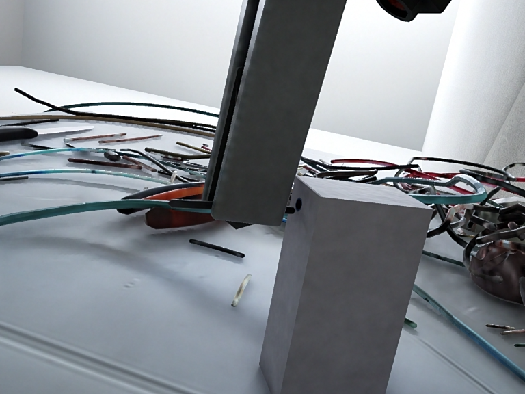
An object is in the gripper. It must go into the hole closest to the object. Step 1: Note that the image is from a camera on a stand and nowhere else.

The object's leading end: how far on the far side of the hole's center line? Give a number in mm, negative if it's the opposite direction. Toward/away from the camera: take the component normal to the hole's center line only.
-1.0
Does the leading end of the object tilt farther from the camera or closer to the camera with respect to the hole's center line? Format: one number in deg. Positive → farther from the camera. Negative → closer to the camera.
7
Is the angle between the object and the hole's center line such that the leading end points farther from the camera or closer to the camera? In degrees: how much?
7° farther
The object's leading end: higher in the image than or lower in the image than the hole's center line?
lower
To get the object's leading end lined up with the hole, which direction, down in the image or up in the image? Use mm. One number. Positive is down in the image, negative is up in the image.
-2.4
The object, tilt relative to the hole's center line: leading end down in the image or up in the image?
up
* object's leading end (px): [295, 210]
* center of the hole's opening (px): [298, 204]
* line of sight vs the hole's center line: 70°
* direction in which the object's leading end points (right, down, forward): [0.92, 0.06, 0.39]
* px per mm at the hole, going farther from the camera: 0.9
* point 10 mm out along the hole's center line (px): [273, 201]
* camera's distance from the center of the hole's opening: 20.2 cm
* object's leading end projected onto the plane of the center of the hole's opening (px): [298, 210]
